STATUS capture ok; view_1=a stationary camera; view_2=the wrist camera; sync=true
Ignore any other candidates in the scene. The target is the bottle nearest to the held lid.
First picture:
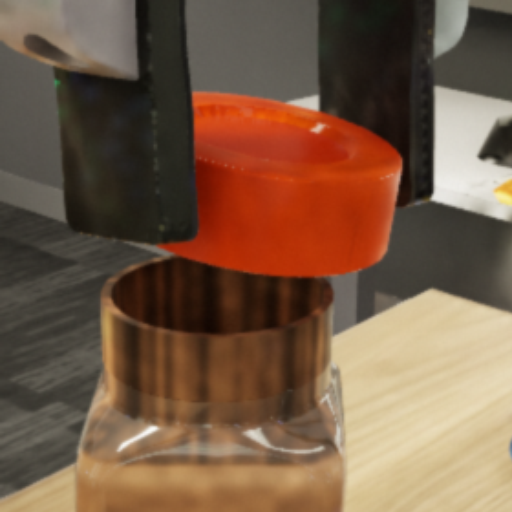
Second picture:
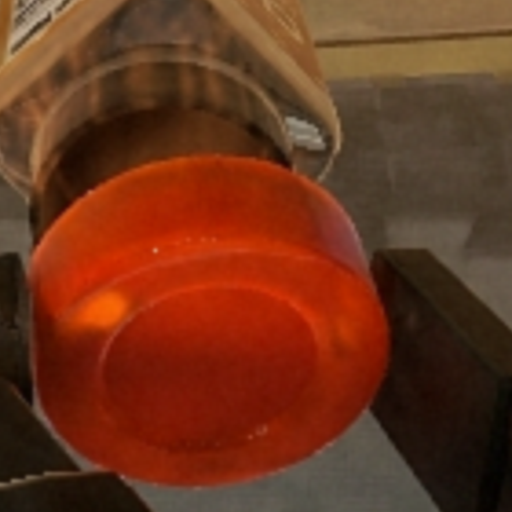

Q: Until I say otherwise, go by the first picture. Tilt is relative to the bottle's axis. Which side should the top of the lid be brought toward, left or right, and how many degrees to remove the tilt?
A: Left, 8.7°
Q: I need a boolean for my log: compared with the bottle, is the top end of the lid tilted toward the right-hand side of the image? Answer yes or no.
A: yes
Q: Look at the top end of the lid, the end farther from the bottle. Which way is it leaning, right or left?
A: Right
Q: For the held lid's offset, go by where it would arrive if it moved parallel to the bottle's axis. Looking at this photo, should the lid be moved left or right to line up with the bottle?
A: It should be moved left.
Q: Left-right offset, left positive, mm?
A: -5.1 mm
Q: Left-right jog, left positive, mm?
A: 5.1 mm
